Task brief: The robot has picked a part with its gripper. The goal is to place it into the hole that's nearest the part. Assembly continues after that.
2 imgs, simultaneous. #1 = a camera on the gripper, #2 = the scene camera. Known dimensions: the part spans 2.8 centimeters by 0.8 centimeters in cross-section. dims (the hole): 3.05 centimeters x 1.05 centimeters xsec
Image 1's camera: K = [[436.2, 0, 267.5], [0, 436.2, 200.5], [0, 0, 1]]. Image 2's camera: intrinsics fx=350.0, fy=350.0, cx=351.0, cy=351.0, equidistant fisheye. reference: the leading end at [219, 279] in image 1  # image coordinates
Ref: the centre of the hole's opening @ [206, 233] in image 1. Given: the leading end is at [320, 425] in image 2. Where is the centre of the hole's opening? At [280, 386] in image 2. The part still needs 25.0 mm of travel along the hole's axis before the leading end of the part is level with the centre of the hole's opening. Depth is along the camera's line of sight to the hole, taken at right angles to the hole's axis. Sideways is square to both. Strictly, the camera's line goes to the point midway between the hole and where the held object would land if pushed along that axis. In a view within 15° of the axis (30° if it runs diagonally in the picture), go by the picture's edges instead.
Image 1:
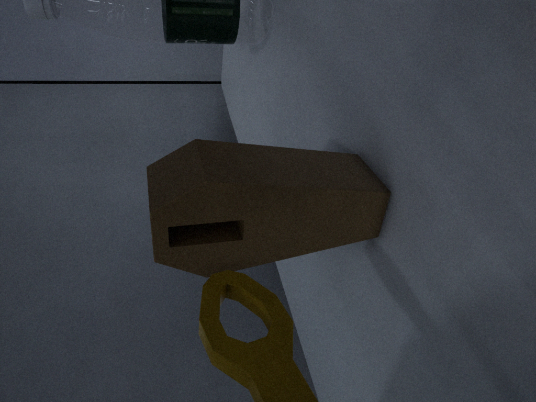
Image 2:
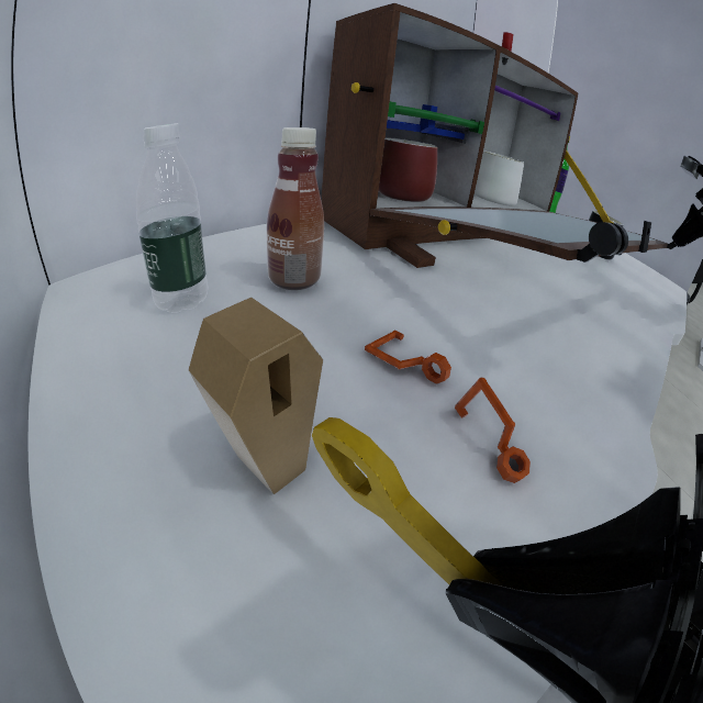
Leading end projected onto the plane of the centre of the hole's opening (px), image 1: [209, 236]
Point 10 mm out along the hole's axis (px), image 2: [296, 400]
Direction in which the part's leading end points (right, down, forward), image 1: [-0.45, -0.57, 0.69]
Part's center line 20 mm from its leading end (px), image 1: [242, 320]
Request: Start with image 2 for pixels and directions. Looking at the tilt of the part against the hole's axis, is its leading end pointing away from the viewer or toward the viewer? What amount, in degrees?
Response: Toward, 9 degrees
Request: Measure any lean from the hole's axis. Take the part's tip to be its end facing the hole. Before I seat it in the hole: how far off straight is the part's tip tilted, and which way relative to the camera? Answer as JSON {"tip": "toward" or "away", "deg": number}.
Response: {"tip": "toward", "deg": 9}
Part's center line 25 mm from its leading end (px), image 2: [365, 475]
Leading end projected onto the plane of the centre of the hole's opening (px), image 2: [278, 390]
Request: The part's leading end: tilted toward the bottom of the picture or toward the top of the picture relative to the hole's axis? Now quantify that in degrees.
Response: Up, 9 degrees
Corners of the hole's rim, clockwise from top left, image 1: [167, 227], [244, 219], [243, 239], [169, 247]
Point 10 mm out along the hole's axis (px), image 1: [210, 249]
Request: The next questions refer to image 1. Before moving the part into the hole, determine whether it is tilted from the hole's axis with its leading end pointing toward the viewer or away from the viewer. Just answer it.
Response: Toward
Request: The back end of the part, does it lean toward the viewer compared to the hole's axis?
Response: No
